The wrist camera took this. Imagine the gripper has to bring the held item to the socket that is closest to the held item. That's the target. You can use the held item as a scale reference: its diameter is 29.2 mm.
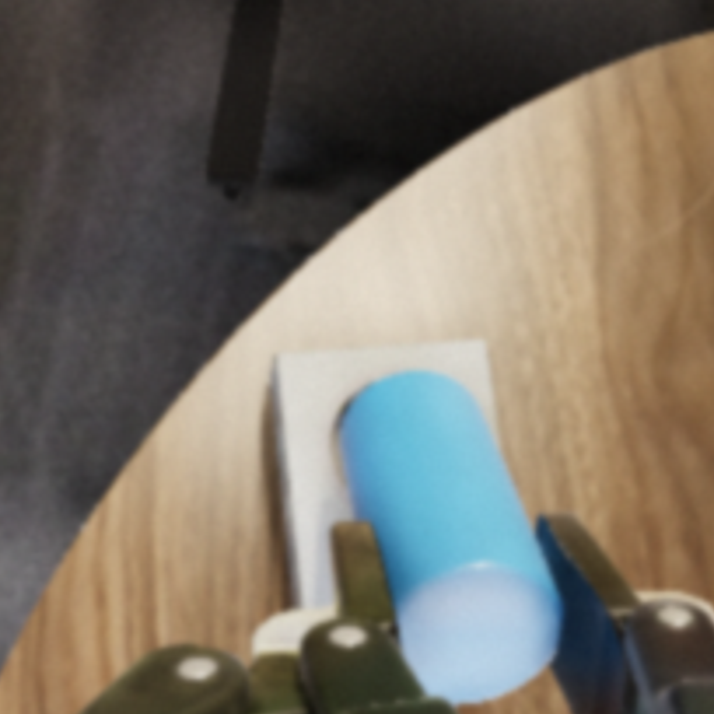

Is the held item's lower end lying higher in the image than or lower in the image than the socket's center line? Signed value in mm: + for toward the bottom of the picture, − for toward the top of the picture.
+0.4

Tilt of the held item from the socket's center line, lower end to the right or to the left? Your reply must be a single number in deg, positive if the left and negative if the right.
+0.7

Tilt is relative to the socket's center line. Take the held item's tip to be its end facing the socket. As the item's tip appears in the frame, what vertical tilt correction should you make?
Tip tilted down

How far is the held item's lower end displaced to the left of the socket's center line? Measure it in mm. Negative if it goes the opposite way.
+0.1
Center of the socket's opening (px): (399, 446)
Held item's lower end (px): (411, 433)
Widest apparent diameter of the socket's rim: 141 px
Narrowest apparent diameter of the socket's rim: 135 px
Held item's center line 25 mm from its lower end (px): (434, 506)
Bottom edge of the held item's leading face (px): (403, 494)
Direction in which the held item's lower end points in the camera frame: [-0.06, -0.61, 0.79]

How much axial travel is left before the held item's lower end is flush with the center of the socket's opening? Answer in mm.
Unclear at this size: probably 0 to 23 mm. A closer look would settle it.
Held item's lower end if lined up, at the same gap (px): (412, 431)
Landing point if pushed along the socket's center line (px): (399, 447)
